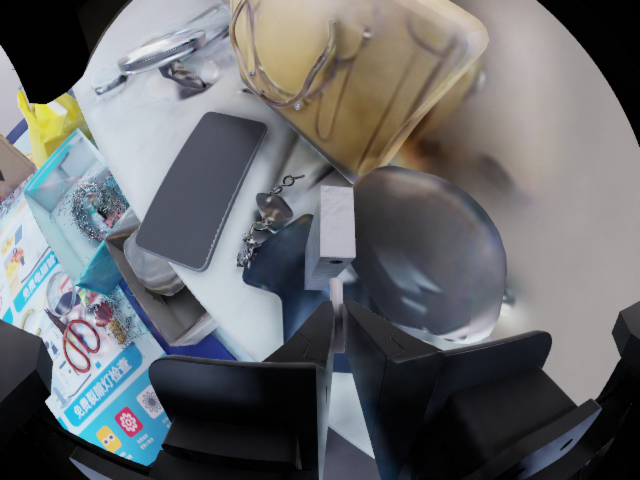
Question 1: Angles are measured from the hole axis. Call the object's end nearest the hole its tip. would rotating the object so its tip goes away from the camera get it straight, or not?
no
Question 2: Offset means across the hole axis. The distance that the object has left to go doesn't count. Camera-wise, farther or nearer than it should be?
Farther
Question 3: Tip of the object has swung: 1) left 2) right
1
